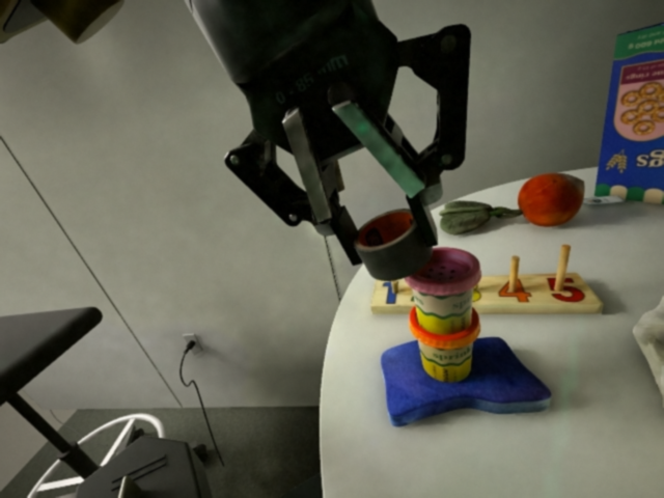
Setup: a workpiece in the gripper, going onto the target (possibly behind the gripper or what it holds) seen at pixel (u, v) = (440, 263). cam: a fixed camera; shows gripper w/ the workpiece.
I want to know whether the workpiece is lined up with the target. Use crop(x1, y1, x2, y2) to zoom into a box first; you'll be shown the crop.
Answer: crop(280, 140, 520, 380)
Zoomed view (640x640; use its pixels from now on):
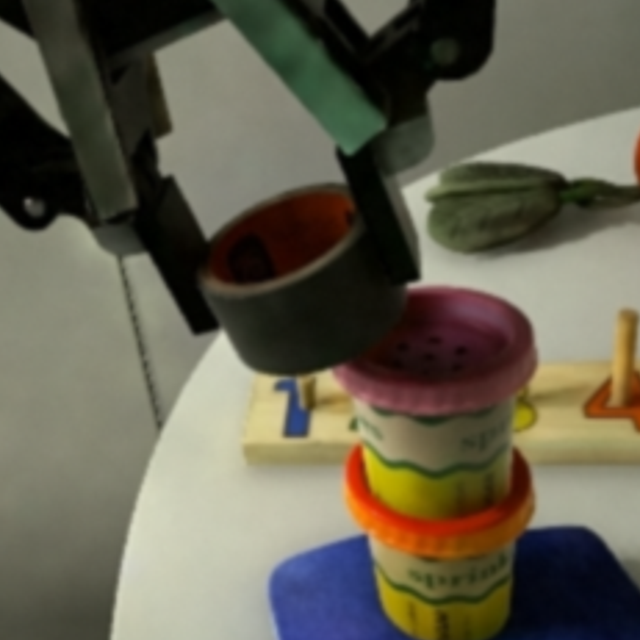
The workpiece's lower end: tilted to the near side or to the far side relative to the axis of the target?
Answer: far side
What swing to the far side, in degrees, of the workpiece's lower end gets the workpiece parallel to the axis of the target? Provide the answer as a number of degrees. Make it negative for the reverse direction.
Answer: -6
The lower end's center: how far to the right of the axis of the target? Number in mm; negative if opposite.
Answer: -27.2
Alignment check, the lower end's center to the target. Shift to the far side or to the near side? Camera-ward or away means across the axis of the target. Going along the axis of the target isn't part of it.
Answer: far side
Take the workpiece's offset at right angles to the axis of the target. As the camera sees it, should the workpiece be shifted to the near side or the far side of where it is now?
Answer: the far side
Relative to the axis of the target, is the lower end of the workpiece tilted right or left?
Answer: right
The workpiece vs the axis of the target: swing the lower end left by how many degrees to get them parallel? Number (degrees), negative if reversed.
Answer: +15
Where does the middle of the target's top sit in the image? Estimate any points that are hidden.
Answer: (428, 328)
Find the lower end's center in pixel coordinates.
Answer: (317, 315)
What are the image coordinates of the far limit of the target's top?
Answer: (419, 283)
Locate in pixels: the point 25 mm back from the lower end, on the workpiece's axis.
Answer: (279, 238)
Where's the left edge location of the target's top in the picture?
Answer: (330, 334)
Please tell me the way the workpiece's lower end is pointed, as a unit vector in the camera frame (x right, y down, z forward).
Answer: [0.47, 0.77, 0.44]
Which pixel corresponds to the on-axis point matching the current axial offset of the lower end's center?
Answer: (426, 293)
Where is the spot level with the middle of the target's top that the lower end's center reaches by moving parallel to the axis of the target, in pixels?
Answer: (321, 349)
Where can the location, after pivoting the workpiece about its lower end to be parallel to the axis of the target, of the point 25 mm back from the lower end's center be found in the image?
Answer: (306, 227)
